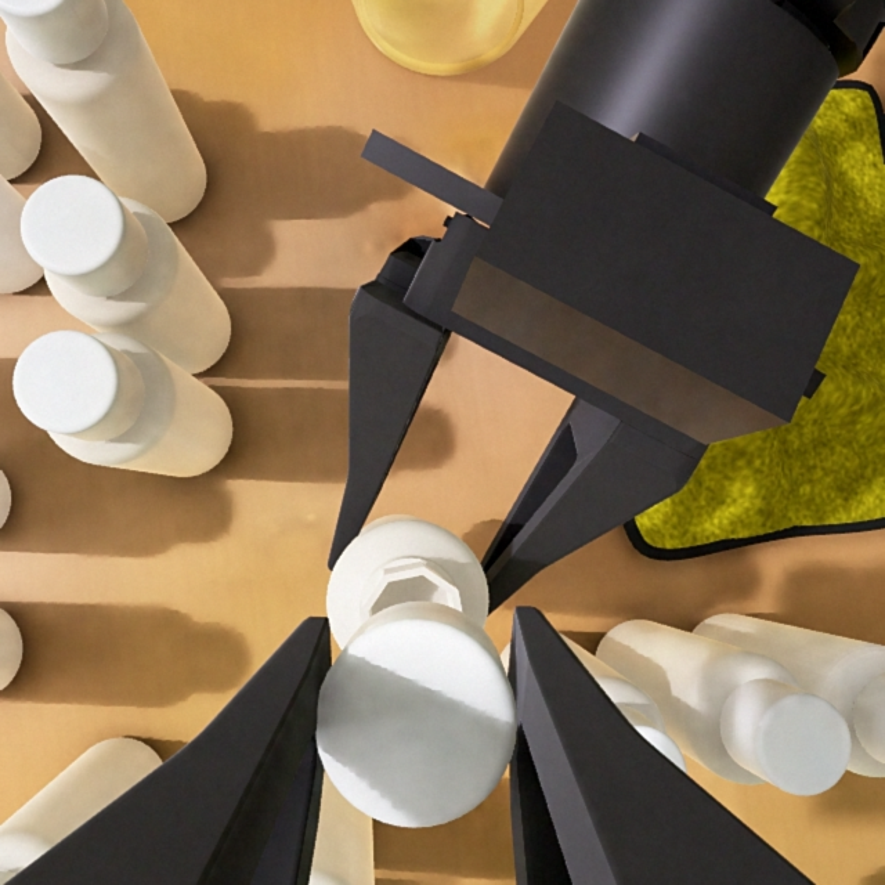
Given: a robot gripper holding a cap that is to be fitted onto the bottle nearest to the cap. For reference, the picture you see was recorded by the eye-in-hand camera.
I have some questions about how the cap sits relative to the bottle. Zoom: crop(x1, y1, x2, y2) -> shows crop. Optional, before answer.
crop(210, 500, 570, 860)
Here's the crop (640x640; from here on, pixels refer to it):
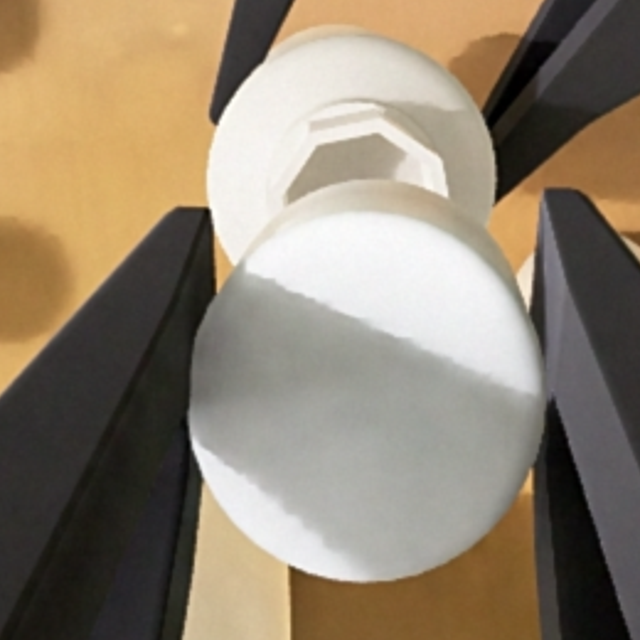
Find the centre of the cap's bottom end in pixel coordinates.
(374, 332)
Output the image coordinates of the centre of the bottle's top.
(362, 212)
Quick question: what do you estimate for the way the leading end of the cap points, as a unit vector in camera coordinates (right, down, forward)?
[0.00, 0.10, 1.00]
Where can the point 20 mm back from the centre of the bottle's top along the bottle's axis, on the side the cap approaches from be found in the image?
(373, 242)
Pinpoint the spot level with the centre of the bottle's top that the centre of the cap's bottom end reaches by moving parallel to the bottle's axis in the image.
(356, 262)
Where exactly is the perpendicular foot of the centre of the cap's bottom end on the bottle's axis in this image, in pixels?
(382, 268)
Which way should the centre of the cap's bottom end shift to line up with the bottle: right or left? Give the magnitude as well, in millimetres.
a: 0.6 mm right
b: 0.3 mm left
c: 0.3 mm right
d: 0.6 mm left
a
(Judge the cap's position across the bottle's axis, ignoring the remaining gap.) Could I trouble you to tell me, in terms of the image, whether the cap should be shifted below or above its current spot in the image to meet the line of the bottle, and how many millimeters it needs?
Above, 5.2 mm
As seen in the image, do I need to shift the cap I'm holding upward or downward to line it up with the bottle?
upward
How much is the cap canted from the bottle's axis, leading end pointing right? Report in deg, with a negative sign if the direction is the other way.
+4
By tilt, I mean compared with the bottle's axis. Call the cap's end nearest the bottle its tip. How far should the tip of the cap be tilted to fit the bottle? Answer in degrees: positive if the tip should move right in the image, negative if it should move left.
-4°
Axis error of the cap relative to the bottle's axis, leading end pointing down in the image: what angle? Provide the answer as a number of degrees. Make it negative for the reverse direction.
+1
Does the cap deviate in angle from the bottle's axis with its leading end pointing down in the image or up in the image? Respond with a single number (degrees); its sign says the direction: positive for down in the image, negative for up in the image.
+1
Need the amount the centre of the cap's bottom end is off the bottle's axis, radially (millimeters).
5.2 mm
